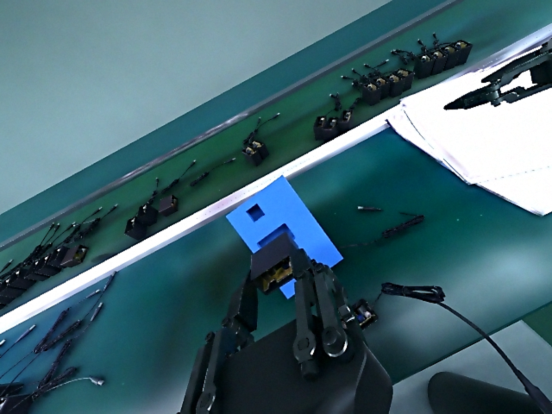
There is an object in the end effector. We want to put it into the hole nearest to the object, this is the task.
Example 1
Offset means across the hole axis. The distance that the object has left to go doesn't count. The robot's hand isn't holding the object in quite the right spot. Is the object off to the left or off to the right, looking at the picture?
It's off to the left.
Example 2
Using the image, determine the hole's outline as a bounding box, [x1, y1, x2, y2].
[256, 222, 296, 259]
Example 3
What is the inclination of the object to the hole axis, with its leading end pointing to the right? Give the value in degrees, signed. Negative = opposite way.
-5
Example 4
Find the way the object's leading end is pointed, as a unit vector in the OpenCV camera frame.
[-0.11, -0.37, 0.92]
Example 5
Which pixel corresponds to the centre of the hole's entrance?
(276, 240)
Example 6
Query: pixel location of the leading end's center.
(274, 250)
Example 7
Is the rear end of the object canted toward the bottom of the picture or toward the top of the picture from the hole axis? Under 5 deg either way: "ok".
Down
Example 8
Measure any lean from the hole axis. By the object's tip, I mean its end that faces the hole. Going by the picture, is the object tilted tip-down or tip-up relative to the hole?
tip-up
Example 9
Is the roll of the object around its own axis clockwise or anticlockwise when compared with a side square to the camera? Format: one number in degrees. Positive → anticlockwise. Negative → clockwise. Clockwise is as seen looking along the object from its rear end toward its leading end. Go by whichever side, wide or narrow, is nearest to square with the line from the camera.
+28
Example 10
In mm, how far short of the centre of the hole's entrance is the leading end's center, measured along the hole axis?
Hard to tell from nearly end-on: probably 43 to 70 mm. A side view would settle it.
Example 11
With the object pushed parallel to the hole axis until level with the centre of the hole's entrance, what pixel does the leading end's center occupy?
(274, 239)
